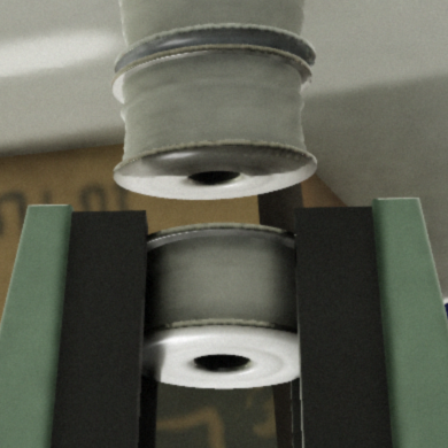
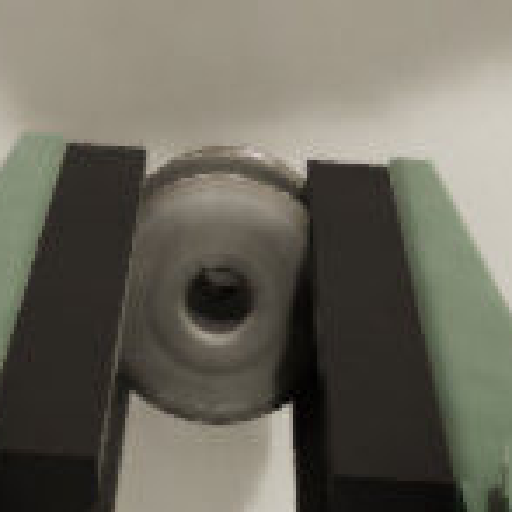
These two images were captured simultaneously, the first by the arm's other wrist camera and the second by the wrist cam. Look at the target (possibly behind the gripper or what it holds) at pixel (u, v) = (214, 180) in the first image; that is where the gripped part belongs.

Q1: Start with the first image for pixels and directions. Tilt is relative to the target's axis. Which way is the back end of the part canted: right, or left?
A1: It's canted left.
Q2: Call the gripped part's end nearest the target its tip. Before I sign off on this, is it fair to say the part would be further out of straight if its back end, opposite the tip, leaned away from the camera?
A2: No
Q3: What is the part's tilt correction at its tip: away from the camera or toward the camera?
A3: The tip needs 11.8° toward the camera.
